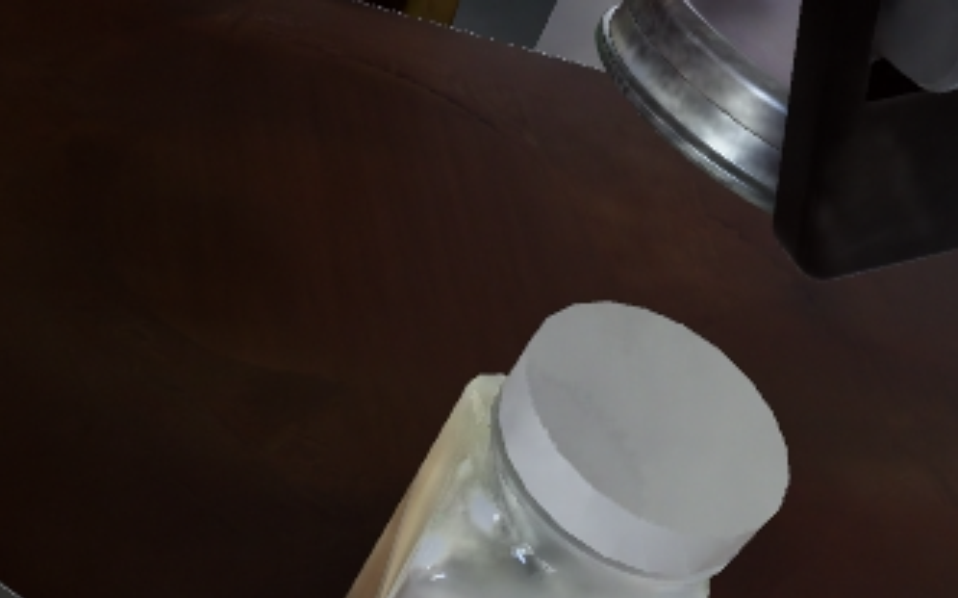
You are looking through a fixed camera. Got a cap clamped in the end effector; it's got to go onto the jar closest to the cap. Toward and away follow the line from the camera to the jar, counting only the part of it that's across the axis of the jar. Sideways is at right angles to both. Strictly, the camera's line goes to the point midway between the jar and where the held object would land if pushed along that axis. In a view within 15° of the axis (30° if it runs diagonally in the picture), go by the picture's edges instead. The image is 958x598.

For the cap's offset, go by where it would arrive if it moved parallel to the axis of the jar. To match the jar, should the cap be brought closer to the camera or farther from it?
Closer
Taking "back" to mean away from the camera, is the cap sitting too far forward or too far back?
too far back
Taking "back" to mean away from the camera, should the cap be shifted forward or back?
forward
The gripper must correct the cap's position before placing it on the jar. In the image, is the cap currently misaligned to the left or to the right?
To the left
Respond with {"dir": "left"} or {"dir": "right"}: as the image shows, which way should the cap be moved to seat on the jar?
{"dir": "right"}
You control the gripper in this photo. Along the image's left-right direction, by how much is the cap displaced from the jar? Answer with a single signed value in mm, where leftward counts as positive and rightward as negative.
+10 mm
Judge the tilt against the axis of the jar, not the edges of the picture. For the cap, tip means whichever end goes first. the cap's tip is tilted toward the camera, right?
yes
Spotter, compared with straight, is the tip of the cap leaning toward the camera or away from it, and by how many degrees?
Toward the camera, 7°
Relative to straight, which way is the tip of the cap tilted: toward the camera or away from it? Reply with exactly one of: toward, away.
toward
